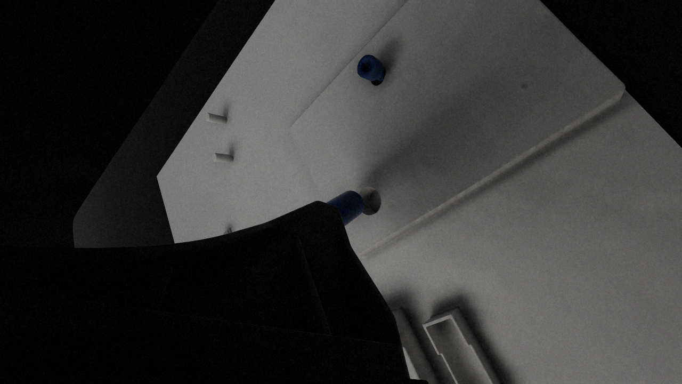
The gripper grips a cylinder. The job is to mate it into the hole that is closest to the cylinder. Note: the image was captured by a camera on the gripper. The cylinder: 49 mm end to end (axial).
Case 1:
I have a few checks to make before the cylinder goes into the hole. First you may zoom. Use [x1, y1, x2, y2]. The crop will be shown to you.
[310, 150, 410, 250]
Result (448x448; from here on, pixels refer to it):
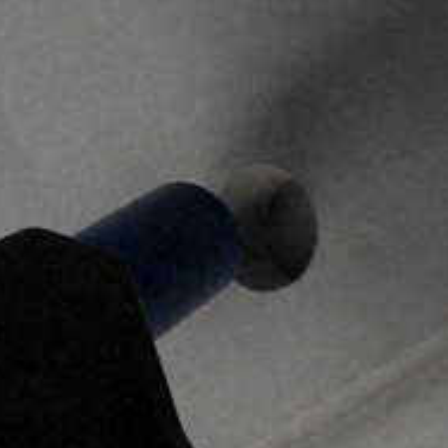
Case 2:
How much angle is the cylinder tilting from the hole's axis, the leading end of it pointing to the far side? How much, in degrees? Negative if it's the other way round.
4
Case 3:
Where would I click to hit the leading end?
[188, 239]
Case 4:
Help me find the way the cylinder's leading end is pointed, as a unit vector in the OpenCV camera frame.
[0.51, -0.28, 0.81]
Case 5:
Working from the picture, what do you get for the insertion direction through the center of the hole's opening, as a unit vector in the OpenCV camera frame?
[0.61, 0.01, 0.79]
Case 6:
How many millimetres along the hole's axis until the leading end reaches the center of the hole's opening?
14.0 mm
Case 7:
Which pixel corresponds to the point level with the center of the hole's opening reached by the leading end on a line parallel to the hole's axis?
[248, 237]
